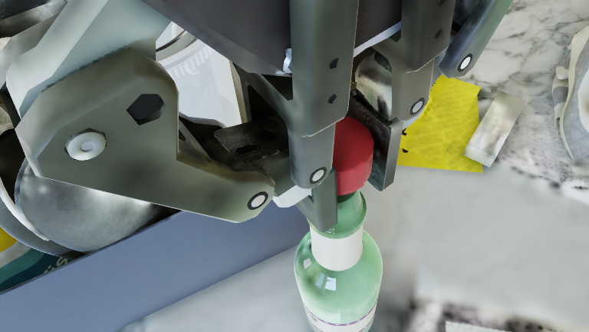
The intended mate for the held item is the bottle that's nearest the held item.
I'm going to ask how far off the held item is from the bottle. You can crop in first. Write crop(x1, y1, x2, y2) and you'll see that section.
crop(290, 130, 400, 240)
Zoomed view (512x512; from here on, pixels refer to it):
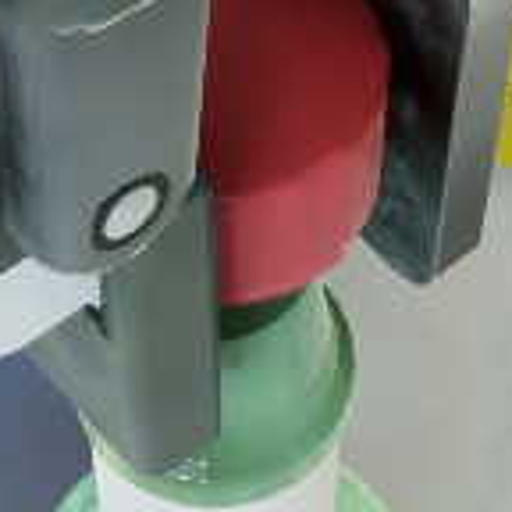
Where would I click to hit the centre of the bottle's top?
(207, 248)
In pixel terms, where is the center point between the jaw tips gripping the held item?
(234, 281)
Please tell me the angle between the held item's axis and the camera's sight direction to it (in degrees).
34.3°
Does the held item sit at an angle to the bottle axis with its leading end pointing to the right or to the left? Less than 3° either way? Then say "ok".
ok
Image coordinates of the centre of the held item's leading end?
(226, 174)
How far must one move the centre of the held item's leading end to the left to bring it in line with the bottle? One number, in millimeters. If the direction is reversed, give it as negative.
+1.7
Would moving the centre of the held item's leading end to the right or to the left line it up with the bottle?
Left
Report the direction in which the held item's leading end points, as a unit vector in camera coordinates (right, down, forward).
[0.12, 0.57, 0.82]
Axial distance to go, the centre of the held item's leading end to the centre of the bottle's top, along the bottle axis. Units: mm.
11.5 mm
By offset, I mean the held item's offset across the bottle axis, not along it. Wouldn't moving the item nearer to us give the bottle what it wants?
No
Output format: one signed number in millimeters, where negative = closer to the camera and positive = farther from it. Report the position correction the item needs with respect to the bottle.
0.6
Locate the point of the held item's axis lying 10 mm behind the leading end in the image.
(222, 96)
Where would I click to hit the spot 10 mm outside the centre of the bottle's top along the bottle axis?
(204, 179)
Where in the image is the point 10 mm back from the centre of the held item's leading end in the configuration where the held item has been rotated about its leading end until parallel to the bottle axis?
(224, 97)
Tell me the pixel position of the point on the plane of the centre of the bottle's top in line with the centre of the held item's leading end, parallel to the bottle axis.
(228, 253)
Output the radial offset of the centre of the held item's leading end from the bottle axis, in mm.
1.8 mm
